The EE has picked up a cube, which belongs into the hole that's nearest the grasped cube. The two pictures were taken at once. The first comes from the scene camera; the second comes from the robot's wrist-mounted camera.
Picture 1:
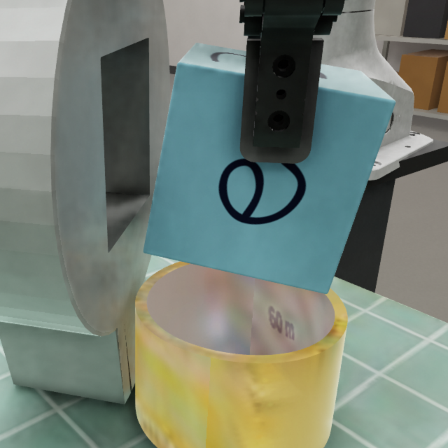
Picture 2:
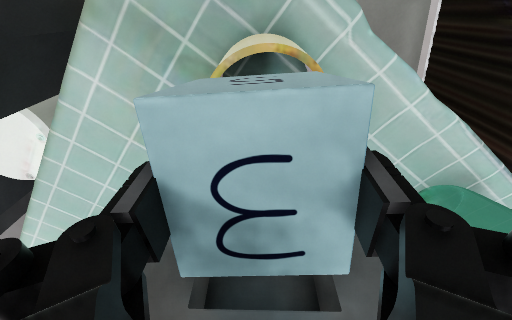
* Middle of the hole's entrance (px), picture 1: [129, 139]
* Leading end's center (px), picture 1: [170, 141]
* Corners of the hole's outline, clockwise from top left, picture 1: [100, 57], [148, 37], [149, 195], [108, 253]
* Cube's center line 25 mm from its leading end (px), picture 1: [232, 154]
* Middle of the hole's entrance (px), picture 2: [263, 239]
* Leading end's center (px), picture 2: [263, 218]
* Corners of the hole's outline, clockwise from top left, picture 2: [214, 195], [310, 197], [342, 311], [187, 308]
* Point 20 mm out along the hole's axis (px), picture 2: [264, 214]
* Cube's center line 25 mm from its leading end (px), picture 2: [260, 176]
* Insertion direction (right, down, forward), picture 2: [-0.01, 0.83, 0.55]
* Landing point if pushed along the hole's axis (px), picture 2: [262, 239]
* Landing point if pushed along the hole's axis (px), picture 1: [130, 139]

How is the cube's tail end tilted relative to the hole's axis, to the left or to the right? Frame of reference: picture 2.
Left

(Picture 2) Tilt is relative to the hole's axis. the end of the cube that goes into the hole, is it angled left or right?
right

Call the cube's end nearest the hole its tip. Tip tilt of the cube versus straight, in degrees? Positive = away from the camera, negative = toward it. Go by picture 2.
-10°

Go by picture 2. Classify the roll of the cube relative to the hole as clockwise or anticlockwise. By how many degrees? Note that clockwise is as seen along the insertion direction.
1 degree clockwise

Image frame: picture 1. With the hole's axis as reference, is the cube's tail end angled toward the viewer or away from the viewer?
Away

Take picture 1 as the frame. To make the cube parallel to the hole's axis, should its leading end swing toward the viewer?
No
